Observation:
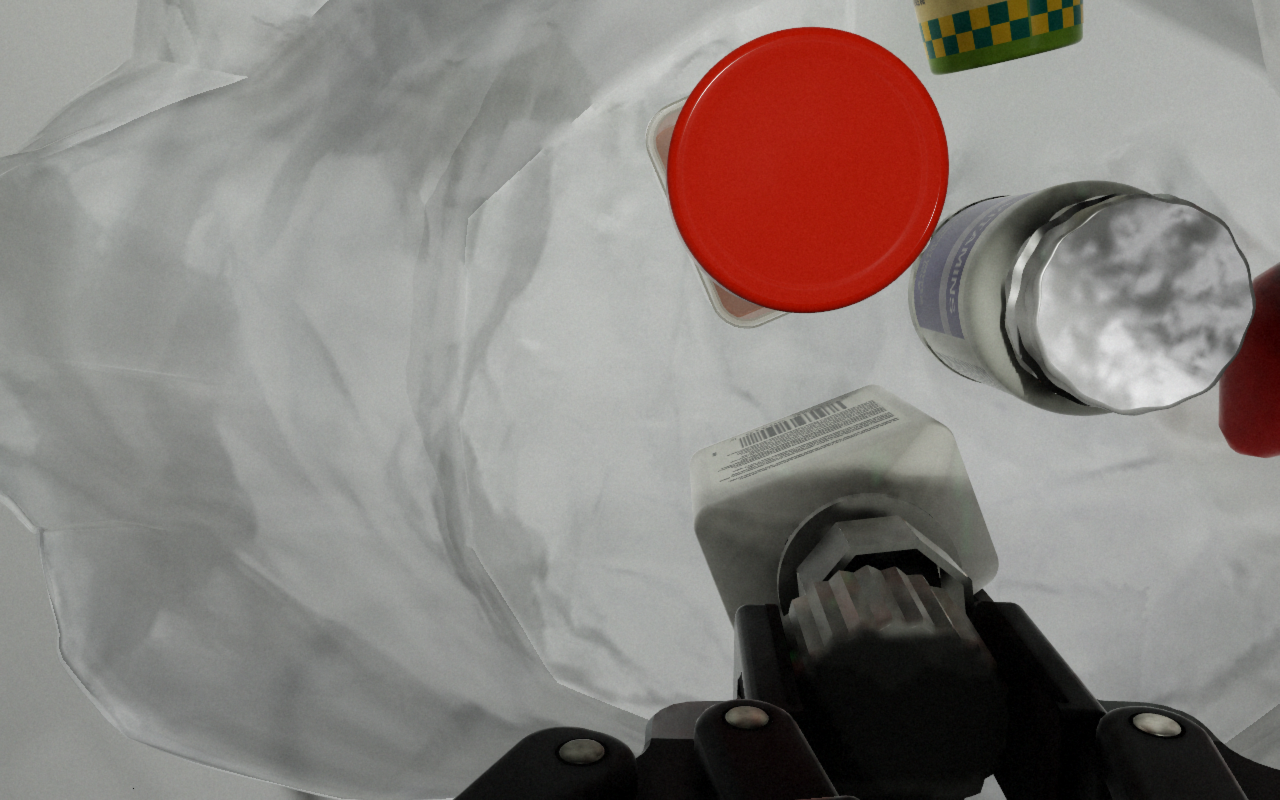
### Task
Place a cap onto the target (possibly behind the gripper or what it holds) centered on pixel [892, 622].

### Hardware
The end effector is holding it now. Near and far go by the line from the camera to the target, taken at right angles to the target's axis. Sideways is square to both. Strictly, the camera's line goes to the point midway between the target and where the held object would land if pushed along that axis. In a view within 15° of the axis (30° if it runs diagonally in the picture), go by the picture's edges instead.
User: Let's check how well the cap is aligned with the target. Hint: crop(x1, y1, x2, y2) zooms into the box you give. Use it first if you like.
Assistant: crop(680, 420, 1060, 800)
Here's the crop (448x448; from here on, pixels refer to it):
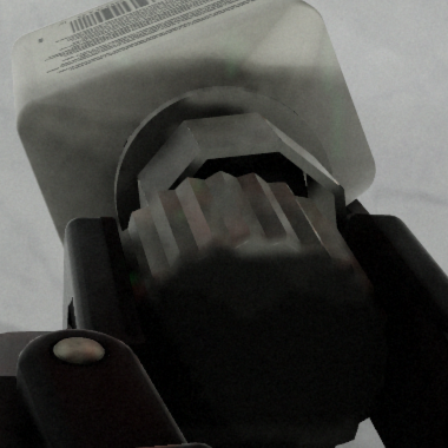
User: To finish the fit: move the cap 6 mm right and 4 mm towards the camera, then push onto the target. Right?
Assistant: No. Swing the cap's tail end 4° towards the camera, pivoting on its leading end. Then make that move, and push it straight on.
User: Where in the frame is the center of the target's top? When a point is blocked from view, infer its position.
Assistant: (250, 239)
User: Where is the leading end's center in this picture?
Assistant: (225, 288)
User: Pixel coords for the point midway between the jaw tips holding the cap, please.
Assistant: (226, 281)
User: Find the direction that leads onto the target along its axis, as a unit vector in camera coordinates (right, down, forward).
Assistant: [0.03, -0.13, 0.99]
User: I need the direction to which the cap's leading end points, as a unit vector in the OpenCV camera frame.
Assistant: [0.02, -0.21, 0.98]
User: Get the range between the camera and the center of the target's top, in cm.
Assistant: 17.4 cm
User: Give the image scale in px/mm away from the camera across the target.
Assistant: 7.2
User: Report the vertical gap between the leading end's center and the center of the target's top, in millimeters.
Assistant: 2
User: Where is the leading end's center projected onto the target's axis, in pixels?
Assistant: (254, 244)
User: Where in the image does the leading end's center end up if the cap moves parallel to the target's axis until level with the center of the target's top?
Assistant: (222, 282)
